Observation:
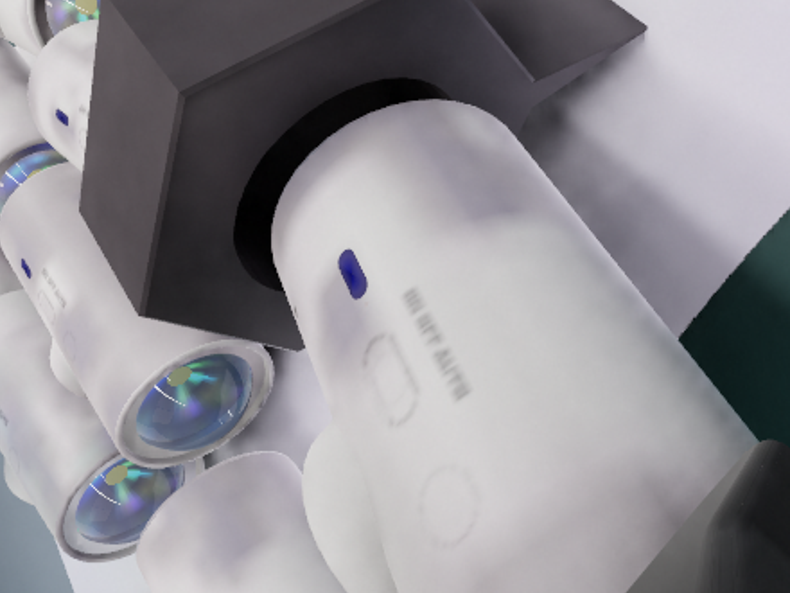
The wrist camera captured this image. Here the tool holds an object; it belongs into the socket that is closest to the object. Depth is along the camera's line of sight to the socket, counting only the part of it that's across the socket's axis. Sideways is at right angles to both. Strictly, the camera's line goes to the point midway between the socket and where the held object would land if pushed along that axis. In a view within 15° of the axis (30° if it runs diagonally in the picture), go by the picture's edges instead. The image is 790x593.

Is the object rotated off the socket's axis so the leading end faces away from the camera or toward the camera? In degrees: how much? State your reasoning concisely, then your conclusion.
If it were straight, the object would be seen about 56° from end-on
It's seen about 45° from end-on
Its rear end leans 56 - 45 = 11° toward the camera, so its leading end points away from the camera
Answer: away, 11°

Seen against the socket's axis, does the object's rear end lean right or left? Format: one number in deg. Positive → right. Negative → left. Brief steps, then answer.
Leading end at [401, 214]
50 mm back along its center line: [529, 438]
If it were straight, that would be at [588, 427]
The difference has a component of 51.3 px left
At about 7.02 px/mm, that's 51.3 / 7.02 = 7.3 mm
Its rear end leans asin(7.3 / 50) = 8° that way, so its leading end points right
Answer: -8
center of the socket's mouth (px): [357, 195]
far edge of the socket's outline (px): [404, 247]
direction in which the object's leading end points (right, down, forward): [-0.37, -0.68, 0.64]
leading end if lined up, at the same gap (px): [384, 227]
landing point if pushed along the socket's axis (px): [373, 182]
